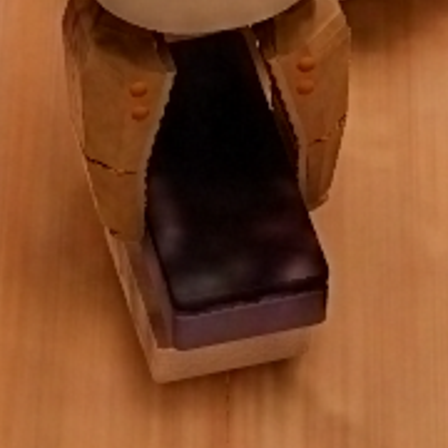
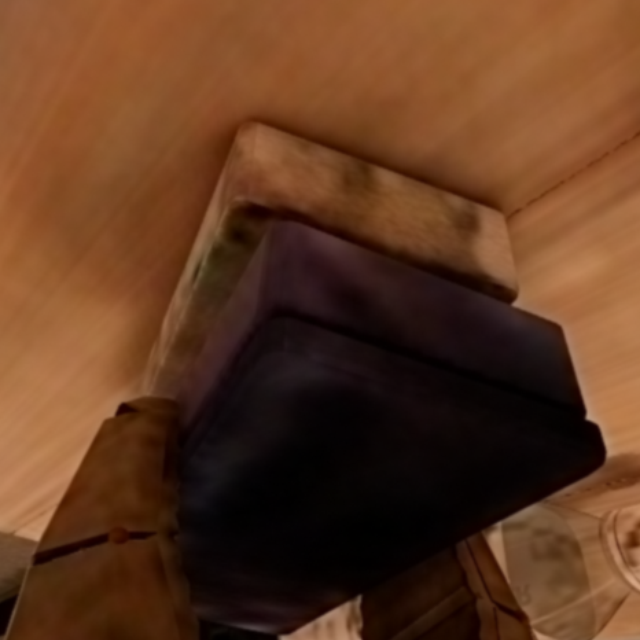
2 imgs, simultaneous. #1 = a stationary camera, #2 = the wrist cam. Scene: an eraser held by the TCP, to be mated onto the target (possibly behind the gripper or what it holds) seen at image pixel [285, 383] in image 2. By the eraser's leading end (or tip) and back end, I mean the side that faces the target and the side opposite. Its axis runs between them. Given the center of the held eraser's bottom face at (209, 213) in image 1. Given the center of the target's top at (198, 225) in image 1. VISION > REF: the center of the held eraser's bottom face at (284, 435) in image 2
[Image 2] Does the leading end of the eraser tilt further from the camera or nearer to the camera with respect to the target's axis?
Further

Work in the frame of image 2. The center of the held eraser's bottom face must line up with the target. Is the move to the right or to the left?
Left

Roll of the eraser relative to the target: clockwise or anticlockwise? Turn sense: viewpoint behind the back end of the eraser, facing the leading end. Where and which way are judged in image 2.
Clockwise

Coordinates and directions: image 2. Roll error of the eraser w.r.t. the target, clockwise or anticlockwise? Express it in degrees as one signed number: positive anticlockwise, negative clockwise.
-1.8

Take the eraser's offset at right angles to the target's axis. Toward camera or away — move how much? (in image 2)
4.7 mm toward the camera.

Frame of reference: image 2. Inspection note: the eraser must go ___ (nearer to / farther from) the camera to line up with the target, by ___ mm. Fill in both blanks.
Nearer to, 4.7 mm

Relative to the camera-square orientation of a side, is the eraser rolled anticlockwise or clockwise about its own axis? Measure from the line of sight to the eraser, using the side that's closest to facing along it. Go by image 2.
Clockwise
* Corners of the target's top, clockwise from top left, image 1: (84, 135), (237, 106), (316, 319), (157, 352)
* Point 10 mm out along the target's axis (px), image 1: (200, 210)
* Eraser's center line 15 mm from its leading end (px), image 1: (209, 188)
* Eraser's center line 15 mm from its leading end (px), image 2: (280, 491)
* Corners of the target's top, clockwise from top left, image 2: (231, 194), (531, 294), (312, 480), (127, 439)
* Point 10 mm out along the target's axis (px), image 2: (282, 417)
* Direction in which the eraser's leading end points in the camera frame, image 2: [0.08, -0.78, 0.63]
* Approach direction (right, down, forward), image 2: [0.07, -0.82, 0.56]
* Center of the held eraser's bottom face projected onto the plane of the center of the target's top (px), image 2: (287, 392)
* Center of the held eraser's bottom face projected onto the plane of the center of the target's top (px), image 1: (207, 233)
